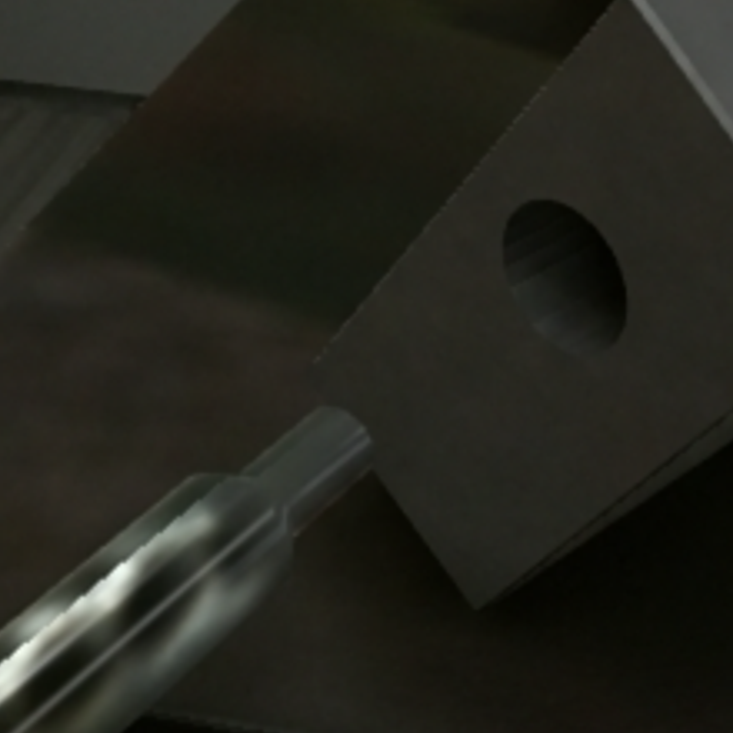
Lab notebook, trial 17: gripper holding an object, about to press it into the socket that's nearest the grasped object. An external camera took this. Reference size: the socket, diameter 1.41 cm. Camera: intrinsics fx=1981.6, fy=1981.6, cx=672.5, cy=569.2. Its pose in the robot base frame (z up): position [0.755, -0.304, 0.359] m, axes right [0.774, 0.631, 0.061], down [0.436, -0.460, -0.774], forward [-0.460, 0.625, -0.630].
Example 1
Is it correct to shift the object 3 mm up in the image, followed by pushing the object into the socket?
No. Swing the object's back end 8.3° up in the image and 7.5° away from the camera, pivoting on its leading end. Then make that move, and slide it straight in.
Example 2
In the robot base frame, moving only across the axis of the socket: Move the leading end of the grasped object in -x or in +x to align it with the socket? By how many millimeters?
-x, 3 mm
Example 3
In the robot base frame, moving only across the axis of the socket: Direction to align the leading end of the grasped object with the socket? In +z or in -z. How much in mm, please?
+z, 1 mm
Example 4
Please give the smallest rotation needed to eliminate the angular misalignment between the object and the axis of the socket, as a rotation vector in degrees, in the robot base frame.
[-1, 0, -11]
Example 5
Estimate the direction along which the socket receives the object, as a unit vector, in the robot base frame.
[0.00, 1.00, 0.00]
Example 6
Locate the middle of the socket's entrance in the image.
[563, 278]
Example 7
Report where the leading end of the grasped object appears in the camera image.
[341, 440]
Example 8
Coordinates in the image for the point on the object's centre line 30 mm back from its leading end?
[72, 672]
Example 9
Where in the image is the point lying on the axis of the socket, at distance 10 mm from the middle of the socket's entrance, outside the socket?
[482, 323]
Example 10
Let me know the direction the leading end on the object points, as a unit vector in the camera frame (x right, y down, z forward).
[0.47, -0.55, 0.69]
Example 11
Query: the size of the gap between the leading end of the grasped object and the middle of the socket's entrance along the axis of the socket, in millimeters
28 mm
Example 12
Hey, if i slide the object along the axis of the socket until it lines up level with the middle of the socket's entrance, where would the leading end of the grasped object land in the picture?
[588, 300]
